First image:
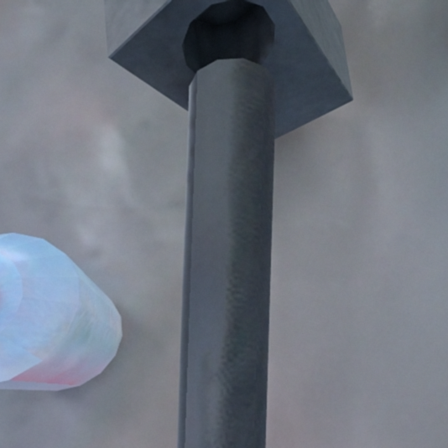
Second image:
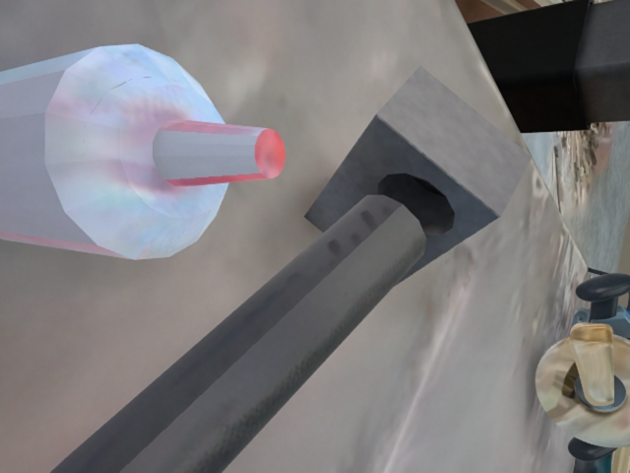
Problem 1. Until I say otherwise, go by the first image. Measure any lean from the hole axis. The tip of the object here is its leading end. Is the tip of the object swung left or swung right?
It's swung right.
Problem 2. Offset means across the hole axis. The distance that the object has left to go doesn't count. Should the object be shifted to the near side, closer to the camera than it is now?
Yes
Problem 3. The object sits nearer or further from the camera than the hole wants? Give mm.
Further, 4 mm.
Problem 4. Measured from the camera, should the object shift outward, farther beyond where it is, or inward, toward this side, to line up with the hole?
Inward
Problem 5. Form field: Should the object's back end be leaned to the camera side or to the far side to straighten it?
The back end should be leaned 3° to the camera side.
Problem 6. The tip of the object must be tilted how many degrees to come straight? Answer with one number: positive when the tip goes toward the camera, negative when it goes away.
-3°
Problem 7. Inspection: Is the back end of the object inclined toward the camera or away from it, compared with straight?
The back end is inclined 3° away from the camera.
